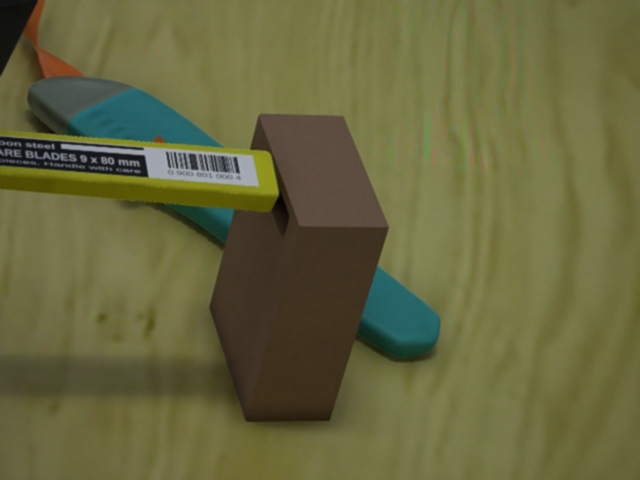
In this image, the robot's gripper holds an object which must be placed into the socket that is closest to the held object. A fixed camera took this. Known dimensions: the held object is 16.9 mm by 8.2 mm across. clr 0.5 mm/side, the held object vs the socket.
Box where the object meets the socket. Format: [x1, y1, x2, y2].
[70, 40, 370, 340]
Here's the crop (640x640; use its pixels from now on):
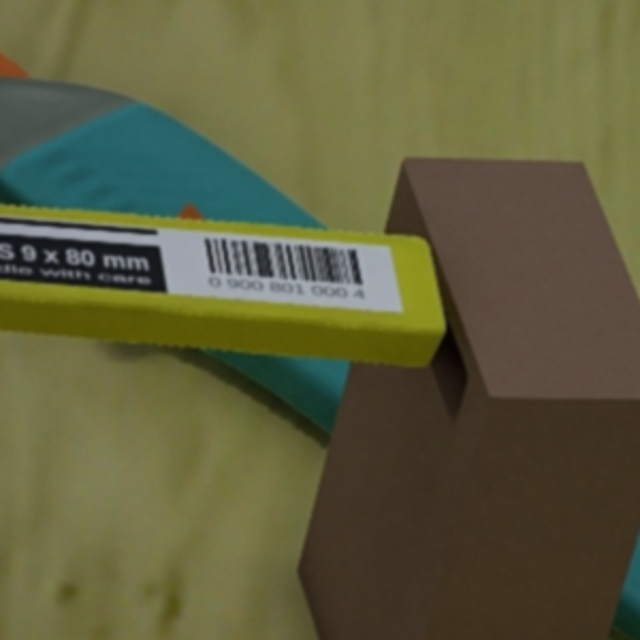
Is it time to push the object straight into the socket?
No. Tilt the object's back end 3 deg down in the image, pivoting on its leading end. Twist it 11 deg counterclockwise, as seen from its back end. Shift the object 7.5 mm down in the image and 2.7 mm away from the camera. Then slide it straight in.
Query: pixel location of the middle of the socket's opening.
(445, 359)
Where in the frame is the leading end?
(430, 302)
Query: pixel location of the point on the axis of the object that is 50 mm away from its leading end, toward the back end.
(64, 272)
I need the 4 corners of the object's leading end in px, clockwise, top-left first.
(429, 234), (450, 333), (431, 371), (411, 272)
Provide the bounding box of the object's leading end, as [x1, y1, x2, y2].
[411, 234, 450, 371]
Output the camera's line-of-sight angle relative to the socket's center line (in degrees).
72 deg
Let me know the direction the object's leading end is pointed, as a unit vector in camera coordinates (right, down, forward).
[0.93, 0.07, 0.36]
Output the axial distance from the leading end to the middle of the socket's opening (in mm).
3.1 mm
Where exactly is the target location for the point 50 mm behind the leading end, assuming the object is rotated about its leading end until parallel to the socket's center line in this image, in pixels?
(60, 296)
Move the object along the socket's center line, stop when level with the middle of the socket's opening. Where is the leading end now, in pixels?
(452, 303)
